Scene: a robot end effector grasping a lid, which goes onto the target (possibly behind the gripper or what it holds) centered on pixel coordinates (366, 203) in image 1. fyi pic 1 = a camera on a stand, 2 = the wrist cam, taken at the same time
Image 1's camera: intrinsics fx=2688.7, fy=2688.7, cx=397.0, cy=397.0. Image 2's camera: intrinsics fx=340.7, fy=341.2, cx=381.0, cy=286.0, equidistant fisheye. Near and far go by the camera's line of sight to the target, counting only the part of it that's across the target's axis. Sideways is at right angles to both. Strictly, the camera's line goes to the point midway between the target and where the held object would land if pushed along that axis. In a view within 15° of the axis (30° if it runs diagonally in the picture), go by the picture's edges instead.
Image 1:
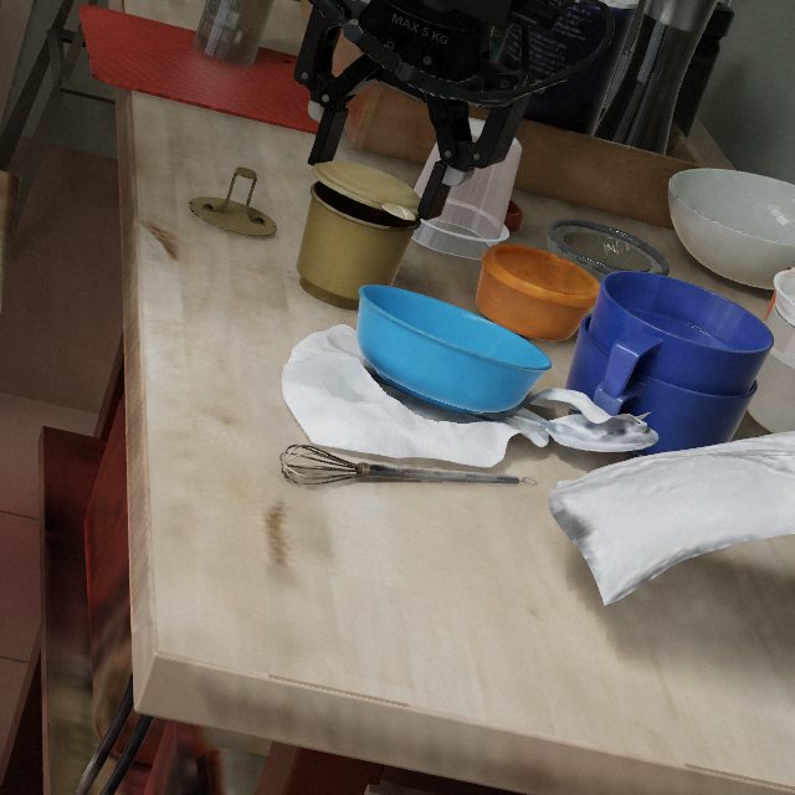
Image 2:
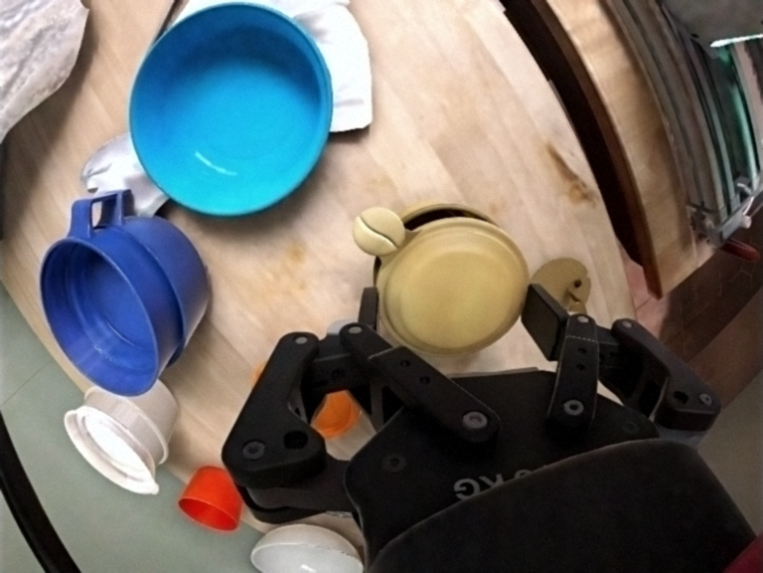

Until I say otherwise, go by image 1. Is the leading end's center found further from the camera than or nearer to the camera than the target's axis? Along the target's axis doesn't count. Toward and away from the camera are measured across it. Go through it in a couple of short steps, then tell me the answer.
Image 1: leading end at (369, 191), target at (366, 203)
Image 2: leading end at (454, 293), target at (446, 277)
Let g be the gap along the axis, d the offset away from image 1's camera, and s the offset to the right in image 1
s ≈ -0.3 mm
In image 1 it looks 7.4 mm out along the axis: 0.96 g + 0.3 d = 7.4
In image 2 it looks 8.3 mm out along the axis: 0.41 g + 0.91 d - 0.08 s = 8.3
Solving: g = 5.7 mm, d = 6.5 mm
Answer: Further

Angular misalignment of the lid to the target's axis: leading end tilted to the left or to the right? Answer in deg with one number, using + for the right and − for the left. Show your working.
Leading end at (369, 191)
10 mm back along its center line: (375, 176)
If it were straight, that would be at (374, 176)
The difference has a component of 0.9 px to the right
At about 1.65 px/mm, that's 0.9 / 1.65 = 0.5 mm
Its back end leans asin(0.5 / 10) = 3° that way, so its leading end points to the left
Answer: -3

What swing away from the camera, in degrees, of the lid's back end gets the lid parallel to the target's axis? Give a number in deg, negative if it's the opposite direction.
-5
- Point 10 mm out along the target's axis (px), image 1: (370, 188)
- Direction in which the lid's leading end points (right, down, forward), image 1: [-0.35, 0.89, 0.28]
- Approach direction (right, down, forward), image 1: [-0.30, 0.88, 0.36]
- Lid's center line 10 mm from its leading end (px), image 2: (458, 304)
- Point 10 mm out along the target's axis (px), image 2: (450, 285)
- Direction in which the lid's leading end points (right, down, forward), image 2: [0.01, -0.48, 0.88]
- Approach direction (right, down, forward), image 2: [-0.01, -0.39, 0.92]
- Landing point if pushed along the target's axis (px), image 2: (451, 288)
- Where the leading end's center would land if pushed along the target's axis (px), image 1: (366, 200)

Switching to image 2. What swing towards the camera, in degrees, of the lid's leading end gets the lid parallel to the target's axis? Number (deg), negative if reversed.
-4
